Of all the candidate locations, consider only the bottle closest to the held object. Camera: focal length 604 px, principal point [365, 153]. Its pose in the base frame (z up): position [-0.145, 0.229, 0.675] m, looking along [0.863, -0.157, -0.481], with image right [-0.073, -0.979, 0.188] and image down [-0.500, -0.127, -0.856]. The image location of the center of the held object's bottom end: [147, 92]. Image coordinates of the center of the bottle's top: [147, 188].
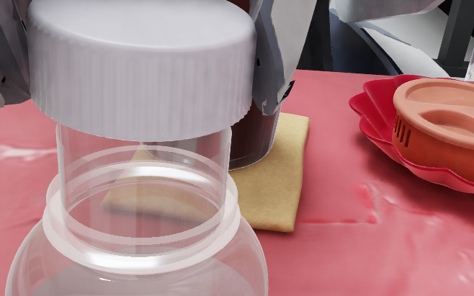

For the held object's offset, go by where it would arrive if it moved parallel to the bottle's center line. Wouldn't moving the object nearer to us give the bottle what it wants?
No
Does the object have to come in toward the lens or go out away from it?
out
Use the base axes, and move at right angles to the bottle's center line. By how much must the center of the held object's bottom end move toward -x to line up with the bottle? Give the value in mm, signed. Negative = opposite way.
-3.9
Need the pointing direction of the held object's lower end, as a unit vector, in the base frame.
[-0.01, 0.00, -1.00]
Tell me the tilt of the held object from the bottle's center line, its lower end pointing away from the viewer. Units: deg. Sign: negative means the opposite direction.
-1
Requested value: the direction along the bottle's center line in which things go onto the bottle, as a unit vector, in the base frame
[0.00, 0.00, -1.00]
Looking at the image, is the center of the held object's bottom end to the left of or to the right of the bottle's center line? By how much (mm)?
0.2 mm left
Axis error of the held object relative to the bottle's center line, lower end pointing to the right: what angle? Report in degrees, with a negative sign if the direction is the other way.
0
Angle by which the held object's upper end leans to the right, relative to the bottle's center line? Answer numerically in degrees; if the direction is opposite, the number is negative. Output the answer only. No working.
0
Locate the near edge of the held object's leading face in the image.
[146, 143]
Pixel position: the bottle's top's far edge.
[147, 143]
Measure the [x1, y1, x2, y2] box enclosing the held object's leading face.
[30, 54, 251, 143]
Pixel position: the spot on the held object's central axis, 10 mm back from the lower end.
[148, 47]
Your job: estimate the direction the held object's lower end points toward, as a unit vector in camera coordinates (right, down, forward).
[-0.18, 0.86, 0.47]
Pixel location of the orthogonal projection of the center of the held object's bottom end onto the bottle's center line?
[148, 84]
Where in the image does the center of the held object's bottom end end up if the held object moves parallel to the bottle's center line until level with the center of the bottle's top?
[145, 198]
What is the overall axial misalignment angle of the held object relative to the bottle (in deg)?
1
